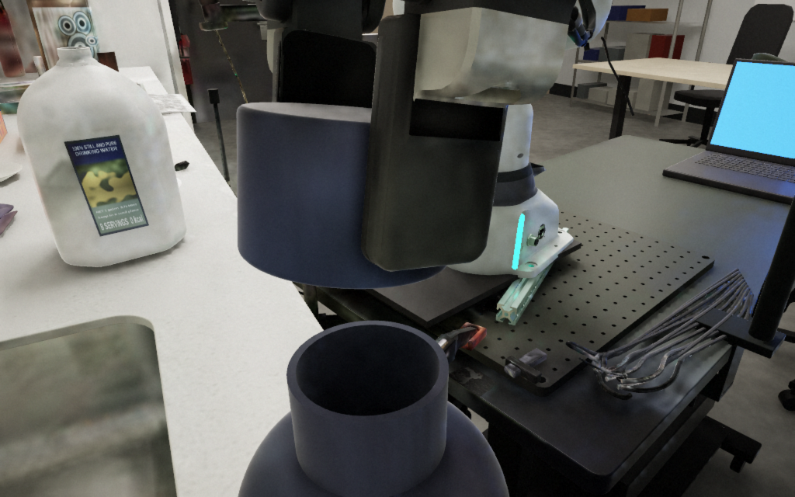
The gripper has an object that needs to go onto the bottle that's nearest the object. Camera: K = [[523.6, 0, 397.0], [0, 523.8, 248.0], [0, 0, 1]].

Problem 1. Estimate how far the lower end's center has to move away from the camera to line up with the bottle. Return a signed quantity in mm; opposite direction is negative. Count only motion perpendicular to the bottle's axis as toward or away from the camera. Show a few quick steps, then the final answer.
Lower end at (345, 250), bottle at (368, 364)
Gap along the axis ≈ 28.4 mm
Pushed straight on, it lands at (352, 363)
Its miss has a component of 2.2 px away from the camera
Scale that way ≈ 2.76 px/mm
Offset = 2.2 / 2.76 = 0.8 mm
Final answer: -0.8

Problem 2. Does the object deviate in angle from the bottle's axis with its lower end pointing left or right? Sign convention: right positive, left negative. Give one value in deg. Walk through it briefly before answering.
Lower end at (345, 250)
20 mm back along its center line: (351, 152)
If it were straight, that would be at (340, 154)
The difference has a component of 11.6 px right
At about 5.29 px/mm, that's 11.6 / 5.29 = 2.2 mm
Its top leans asin(2.2 / 20) = 6° that way, so its lower end points left
Final answer: -6

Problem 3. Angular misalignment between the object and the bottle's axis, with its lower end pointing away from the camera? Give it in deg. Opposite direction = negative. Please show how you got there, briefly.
Lower end at (345, 250)
20 mm back along its center line: (351, 152)
If it were straight, that would be at (340, 154)
The difference has a component of 3.4 px away from the camera
At about 1.38 px/mm, that's 3.4 / 1.38 = 2.5 mm
Its top leans asin(2.5 / 20) = 7° that way, so its lower end points towards the camera
Final answer: -7

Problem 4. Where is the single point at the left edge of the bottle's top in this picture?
(286, 370)

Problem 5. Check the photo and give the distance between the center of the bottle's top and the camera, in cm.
12.2 cm

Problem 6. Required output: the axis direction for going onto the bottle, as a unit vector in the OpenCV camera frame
[0.01, 0.90, 0.43]

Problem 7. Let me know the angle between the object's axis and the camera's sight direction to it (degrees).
72°

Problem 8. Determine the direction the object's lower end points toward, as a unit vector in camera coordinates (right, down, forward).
[-0.09, 0.95, 0.31]

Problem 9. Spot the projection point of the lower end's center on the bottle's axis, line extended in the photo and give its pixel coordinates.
(363, 251)

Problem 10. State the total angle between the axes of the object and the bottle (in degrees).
9°
